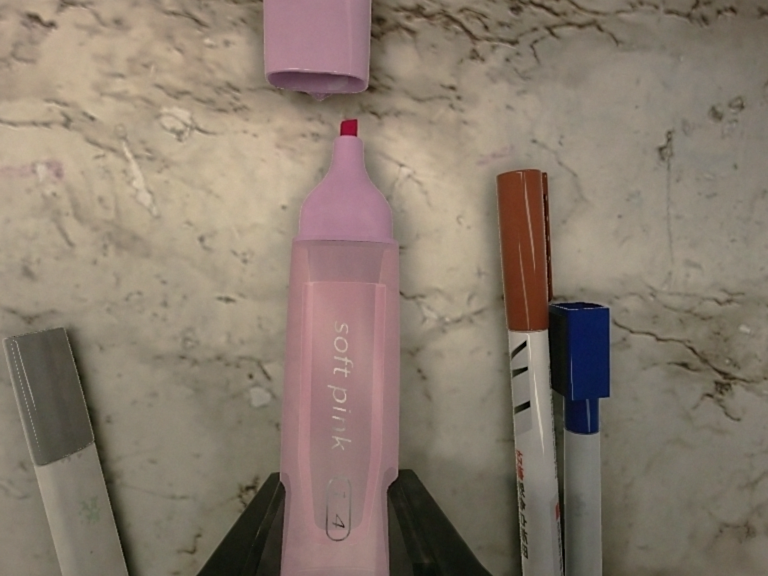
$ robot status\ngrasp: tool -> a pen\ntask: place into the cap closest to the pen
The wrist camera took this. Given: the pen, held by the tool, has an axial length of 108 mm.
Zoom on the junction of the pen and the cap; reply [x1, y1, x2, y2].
[210, 0, 520, 310]
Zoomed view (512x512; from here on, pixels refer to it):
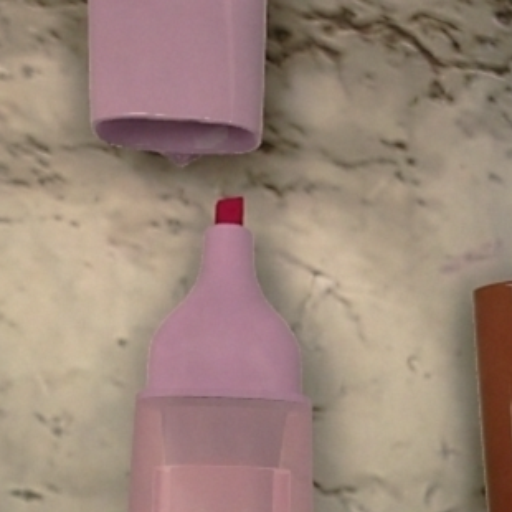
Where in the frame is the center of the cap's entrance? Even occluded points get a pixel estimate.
(178,136)
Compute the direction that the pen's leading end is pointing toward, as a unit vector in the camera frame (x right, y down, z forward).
[0.02, -1.00, 0.10]
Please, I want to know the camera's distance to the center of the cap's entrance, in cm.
11.7 cm
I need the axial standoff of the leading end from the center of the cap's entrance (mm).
7
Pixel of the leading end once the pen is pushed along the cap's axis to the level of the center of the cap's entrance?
(230,144)
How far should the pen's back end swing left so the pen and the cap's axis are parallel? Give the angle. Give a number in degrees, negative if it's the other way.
-1
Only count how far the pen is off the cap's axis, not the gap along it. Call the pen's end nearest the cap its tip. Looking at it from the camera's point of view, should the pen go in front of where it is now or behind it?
front
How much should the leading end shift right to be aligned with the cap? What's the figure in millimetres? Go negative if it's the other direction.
-8
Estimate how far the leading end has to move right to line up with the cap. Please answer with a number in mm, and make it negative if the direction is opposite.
-8
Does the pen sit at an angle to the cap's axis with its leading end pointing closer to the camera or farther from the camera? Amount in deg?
12° farther
